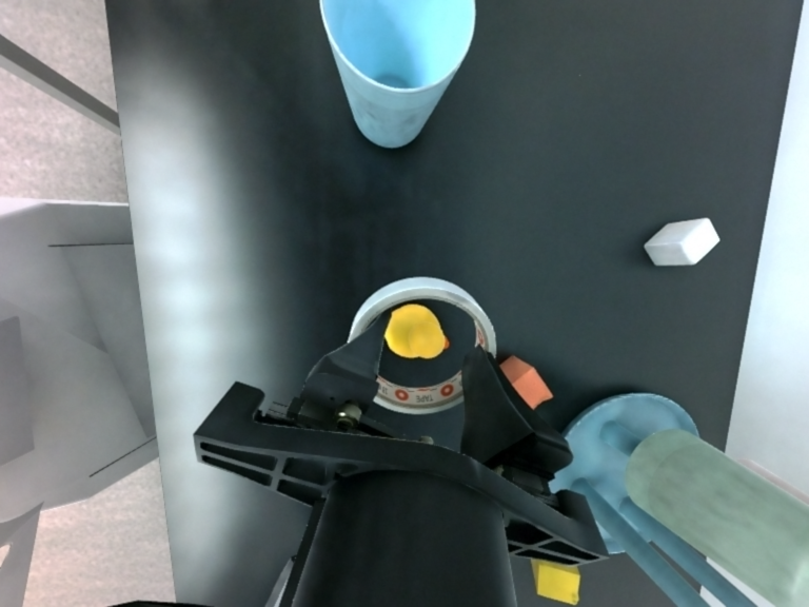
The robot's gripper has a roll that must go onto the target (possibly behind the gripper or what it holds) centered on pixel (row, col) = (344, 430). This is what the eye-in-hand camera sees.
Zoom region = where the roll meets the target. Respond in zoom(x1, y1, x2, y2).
zoom(310, 230, 500, 420)
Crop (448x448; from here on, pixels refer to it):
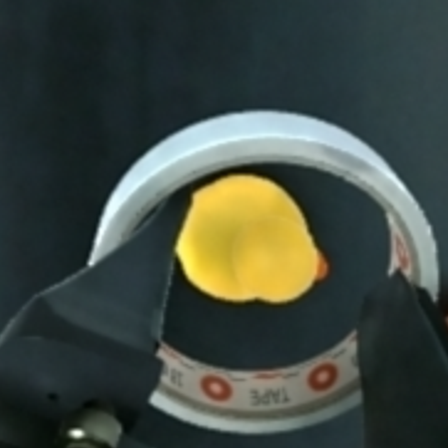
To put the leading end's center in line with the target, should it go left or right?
right
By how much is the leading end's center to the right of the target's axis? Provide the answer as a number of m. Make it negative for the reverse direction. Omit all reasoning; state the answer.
-0.0118
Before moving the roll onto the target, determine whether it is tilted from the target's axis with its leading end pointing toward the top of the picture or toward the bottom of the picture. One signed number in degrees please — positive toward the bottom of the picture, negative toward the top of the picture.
-16.6
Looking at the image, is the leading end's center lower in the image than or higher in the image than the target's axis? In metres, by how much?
0.0068 m higher
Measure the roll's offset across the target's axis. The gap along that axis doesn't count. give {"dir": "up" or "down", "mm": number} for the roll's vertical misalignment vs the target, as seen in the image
{"dir": "up", "mm": 6.8}
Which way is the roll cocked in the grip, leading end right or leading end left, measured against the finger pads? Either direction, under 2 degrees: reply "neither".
left
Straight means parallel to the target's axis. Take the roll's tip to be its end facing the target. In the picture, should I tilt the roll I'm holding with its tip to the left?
Yes
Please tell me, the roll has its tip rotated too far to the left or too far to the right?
Too far to the right.
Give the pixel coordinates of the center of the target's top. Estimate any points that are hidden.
(284, 268)
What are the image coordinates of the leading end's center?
(257, 263)
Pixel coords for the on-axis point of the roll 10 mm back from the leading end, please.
(261, 284)
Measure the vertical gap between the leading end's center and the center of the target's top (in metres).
0.0172
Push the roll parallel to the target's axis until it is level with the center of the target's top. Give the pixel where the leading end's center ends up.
(247, 248)
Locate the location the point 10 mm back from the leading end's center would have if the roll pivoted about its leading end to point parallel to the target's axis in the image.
(264, 274)
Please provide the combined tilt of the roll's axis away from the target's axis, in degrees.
17.3
